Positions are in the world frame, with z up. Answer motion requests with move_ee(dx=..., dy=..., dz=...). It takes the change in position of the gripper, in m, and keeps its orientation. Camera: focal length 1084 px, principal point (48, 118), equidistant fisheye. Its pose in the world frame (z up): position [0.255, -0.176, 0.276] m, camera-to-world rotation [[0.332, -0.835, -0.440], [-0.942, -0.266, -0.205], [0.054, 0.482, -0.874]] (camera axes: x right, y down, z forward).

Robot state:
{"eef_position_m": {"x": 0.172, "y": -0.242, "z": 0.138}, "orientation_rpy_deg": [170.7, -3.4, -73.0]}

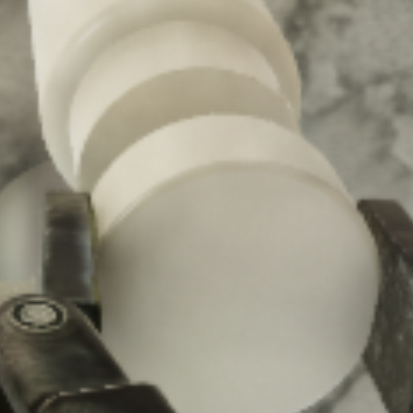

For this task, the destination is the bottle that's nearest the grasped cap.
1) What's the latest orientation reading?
[170.7, -3.4, -73.0]
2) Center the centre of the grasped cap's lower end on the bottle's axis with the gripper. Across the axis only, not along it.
move_ee(dx=0.002, dy=0.002, dz=0.000)
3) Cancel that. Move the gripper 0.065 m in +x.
move_ee(dx=0.065, dy=0.000, dz=0.000)
